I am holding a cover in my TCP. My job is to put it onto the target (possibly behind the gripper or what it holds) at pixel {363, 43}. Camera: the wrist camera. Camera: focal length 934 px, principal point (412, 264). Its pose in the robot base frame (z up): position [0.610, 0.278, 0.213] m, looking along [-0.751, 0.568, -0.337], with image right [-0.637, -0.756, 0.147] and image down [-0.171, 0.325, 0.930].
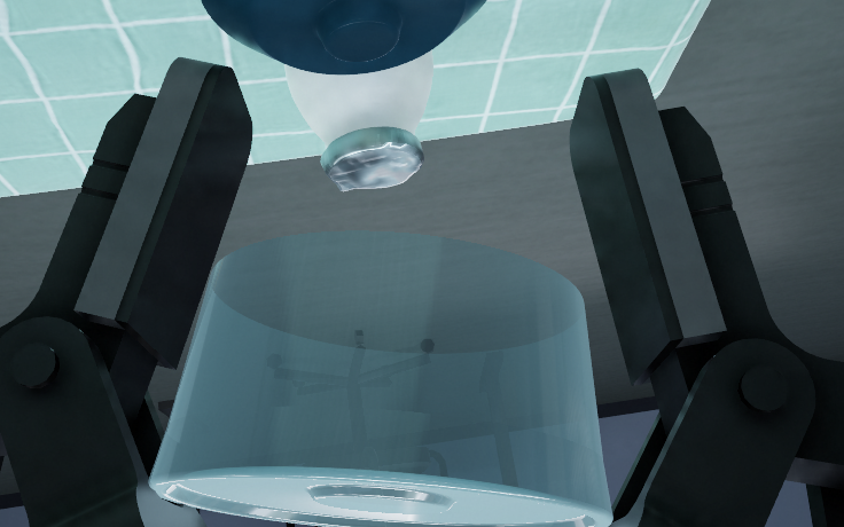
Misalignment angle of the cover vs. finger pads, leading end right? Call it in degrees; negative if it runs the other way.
2
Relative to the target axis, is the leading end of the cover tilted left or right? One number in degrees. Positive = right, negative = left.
12
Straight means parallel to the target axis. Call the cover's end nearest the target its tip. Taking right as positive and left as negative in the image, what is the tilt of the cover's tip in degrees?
12°
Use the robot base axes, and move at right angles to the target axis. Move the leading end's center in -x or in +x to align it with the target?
+x
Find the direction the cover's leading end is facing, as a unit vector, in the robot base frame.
[-0.15, -0.15, -0.98]
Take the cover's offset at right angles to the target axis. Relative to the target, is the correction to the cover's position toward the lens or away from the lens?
Toward the lens
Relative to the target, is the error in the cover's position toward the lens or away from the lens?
Away from the lens
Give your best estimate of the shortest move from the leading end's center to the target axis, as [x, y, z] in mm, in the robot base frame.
[4.7, -4.6, 0.0]
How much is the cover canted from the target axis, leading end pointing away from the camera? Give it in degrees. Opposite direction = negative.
1
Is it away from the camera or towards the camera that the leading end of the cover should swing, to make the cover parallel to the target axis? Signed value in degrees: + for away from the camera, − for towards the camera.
-1
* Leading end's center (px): (396, 302)
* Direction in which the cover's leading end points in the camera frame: [0.07, -0.93, 0.36]
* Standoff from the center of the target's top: 35.0 mm
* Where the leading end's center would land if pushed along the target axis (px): (361, 69)
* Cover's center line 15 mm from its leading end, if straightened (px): (414, 417)
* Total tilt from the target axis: 12°
